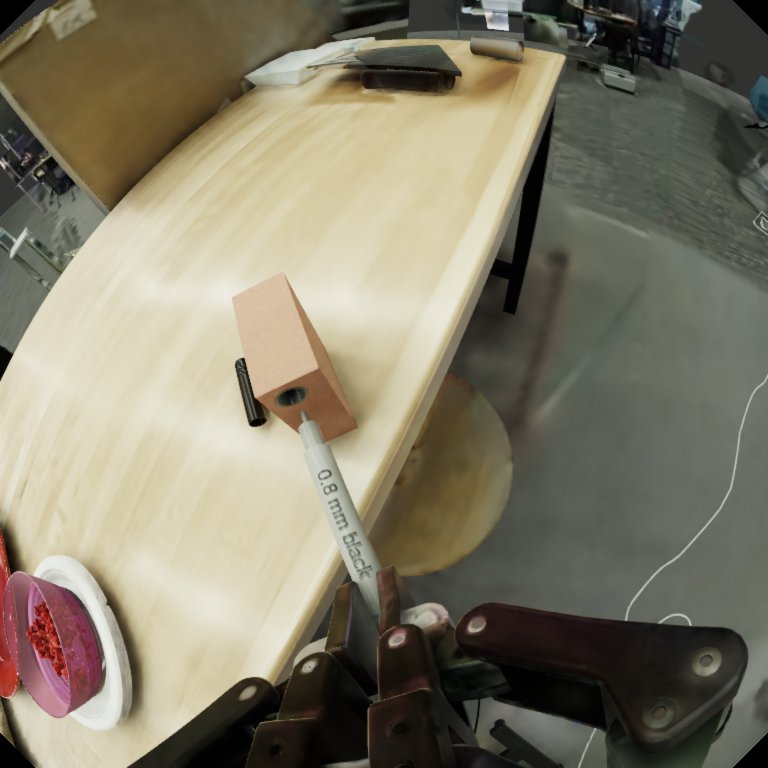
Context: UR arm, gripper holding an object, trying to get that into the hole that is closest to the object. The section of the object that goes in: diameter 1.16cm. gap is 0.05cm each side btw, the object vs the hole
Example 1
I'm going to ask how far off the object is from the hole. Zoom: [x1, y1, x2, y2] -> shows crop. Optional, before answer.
[230, 360, 370, 500]
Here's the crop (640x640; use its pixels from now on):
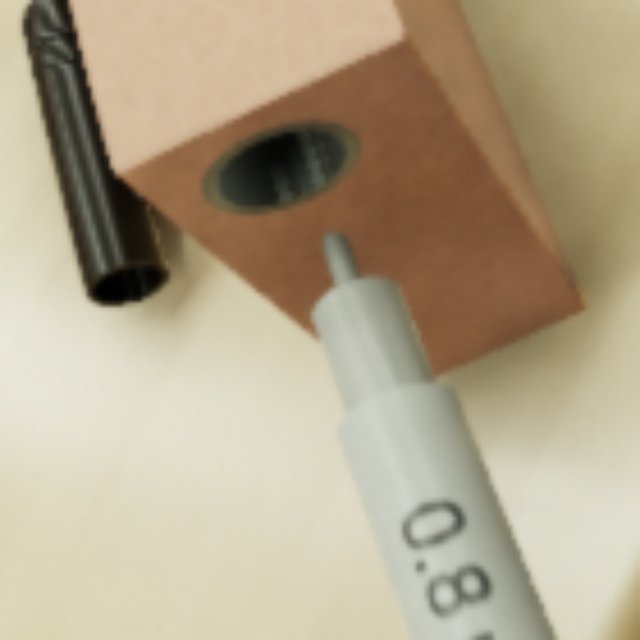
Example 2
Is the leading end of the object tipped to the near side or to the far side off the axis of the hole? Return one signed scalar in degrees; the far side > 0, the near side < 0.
6
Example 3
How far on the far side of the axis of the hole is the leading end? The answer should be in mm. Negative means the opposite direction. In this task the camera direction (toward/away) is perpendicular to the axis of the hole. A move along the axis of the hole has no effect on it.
9.4
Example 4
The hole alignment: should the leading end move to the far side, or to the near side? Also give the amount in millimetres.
9.4 mm to the near side
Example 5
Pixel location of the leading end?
(331, 233)
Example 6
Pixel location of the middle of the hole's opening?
(282, 169)
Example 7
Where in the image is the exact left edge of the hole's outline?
(217, 191)
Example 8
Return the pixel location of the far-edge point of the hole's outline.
(293, 199)
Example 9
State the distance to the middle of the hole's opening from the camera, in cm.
15.2 cm
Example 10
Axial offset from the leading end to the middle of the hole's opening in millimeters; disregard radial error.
3.2 mm
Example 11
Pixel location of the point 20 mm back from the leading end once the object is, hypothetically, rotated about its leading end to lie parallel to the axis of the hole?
(398, 418)
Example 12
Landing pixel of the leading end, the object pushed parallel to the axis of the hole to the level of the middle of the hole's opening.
(322, 205)
